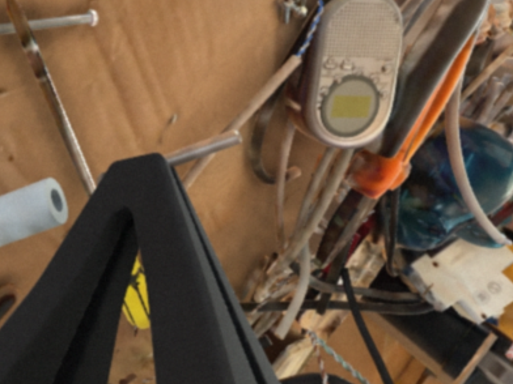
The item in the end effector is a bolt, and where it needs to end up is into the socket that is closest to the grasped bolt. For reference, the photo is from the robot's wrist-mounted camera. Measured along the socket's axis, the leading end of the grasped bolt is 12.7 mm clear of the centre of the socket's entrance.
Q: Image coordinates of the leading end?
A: [99, 186]
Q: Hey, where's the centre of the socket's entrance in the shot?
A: [56, 200]
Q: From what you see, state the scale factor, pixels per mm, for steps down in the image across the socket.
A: 3.8
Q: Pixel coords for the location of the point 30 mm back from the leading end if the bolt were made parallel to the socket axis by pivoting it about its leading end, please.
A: [208, 145]
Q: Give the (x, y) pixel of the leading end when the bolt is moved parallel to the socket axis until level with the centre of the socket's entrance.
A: [57, 201]
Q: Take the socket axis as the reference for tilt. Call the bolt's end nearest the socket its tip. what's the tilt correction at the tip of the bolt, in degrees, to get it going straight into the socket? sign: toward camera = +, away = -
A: +13°
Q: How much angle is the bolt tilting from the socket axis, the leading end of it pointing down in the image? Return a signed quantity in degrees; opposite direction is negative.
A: 0
